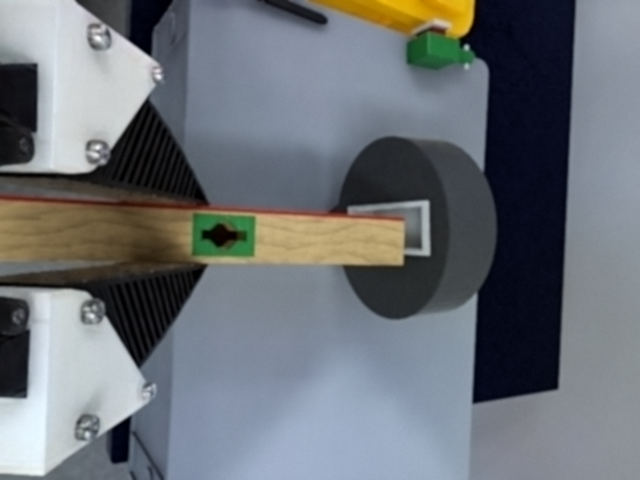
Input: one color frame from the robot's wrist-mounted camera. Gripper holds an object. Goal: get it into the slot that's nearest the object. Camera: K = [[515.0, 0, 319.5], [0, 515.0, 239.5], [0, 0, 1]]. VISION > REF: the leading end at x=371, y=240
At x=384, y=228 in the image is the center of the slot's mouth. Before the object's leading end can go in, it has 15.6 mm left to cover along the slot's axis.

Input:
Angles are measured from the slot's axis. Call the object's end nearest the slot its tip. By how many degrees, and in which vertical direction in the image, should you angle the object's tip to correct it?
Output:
4° up

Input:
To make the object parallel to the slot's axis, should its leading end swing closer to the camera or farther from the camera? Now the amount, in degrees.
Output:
6° farther

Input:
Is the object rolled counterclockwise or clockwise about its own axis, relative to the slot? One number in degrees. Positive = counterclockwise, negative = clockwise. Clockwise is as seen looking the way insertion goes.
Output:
0

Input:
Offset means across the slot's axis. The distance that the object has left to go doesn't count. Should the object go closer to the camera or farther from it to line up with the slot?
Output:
Farther

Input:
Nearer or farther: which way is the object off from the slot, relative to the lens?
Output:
Nearer

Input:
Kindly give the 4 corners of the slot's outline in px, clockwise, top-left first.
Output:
x=352, y=209, x=421, y=205, x=422, y=251, x=353, y=248

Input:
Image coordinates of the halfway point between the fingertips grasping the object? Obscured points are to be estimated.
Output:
x=182, y=233

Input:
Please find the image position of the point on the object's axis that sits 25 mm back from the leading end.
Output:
x=335, y=238

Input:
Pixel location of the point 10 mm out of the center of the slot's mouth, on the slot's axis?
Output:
x=371, y=229

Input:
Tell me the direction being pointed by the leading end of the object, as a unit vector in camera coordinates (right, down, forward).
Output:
[0.91, 0.03, 0.42]

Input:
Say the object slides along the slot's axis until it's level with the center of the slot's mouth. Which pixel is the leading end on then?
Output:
x=392, y=239

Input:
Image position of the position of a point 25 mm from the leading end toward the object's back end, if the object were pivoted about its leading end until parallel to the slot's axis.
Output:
x=337, y=241
